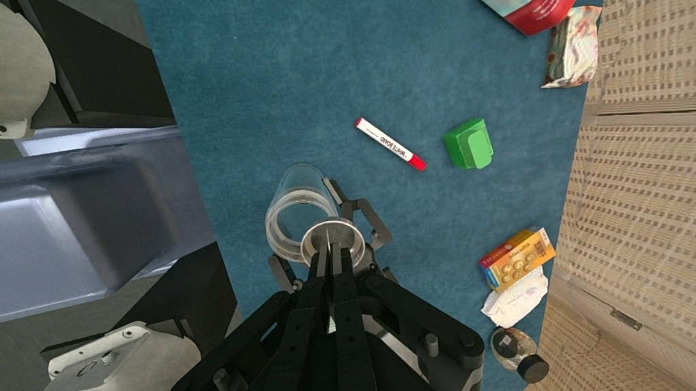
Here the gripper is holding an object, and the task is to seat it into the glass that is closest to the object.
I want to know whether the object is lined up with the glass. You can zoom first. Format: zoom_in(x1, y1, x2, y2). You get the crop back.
zoom_in(240, 120, 450, 330)
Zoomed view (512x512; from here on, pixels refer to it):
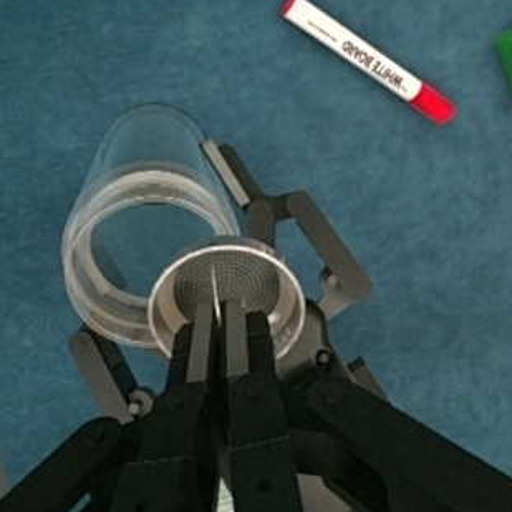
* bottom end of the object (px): (227, 289)
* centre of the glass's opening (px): (153, 274)
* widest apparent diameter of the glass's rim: 156 px
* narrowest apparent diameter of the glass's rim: 137 px
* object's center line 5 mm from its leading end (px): (227, 297)
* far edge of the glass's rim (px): (164, 340)
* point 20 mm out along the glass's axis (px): (153, 301)
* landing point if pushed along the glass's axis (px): (222, 273)
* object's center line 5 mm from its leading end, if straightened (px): (228, 296)
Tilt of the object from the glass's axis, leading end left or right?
right
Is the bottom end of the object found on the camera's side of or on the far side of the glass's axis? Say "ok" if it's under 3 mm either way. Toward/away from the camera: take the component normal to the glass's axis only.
far side
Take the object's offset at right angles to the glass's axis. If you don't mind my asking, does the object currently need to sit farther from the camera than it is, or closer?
closer
